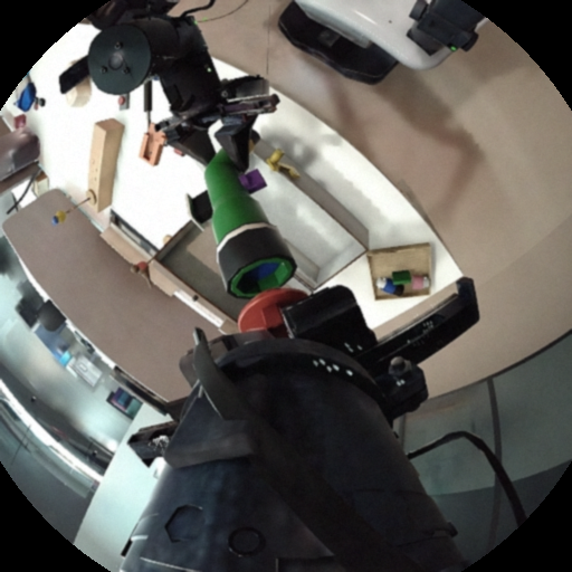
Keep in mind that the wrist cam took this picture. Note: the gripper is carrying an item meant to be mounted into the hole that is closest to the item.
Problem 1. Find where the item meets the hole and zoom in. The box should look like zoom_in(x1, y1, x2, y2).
zoom_in(200, 260, 340, 400)
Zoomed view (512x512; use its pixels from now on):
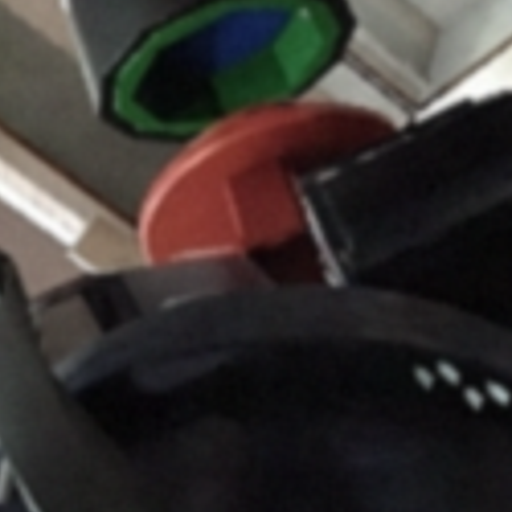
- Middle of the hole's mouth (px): (229, 70)
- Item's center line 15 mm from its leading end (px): (288, 223)
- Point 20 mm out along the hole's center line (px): (262, 147)
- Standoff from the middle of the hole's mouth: 25.1 mm
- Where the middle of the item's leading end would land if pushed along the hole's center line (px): (227, 69)
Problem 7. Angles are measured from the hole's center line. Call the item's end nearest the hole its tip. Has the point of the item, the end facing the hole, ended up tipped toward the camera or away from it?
Away from it
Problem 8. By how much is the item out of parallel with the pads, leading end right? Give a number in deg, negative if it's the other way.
0
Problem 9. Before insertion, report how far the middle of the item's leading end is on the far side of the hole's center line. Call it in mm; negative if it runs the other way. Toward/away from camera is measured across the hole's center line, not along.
-0.7
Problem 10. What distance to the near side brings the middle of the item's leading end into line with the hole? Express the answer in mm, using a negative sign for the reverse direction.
-0.7
